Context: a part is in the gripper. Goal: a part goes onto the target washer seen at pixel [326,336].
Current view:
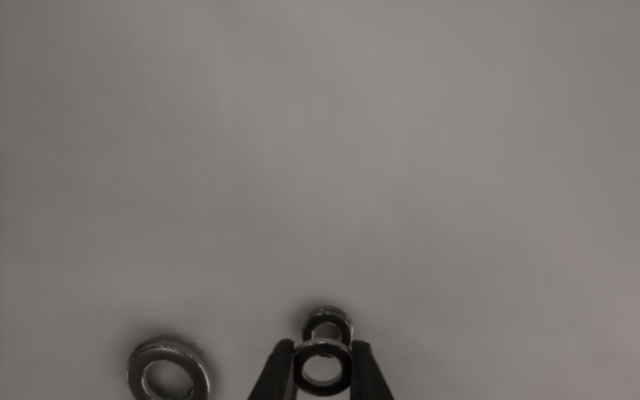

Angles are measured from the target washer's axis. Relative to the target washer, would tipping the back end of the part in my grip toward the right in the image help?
No
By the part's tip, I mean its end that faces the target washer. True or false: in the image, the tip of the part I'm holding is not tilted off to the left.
False
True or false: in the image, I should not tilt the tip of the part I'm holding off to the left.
True
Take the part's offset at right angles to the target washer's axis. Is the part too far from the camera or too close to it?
Too close to the camera, by 11.0 mm.
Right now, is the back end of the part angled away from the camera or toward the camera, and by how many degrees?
Away from the camera, 5 degrees
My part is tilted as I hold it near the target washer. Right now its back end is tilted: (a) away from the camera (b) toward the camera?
a
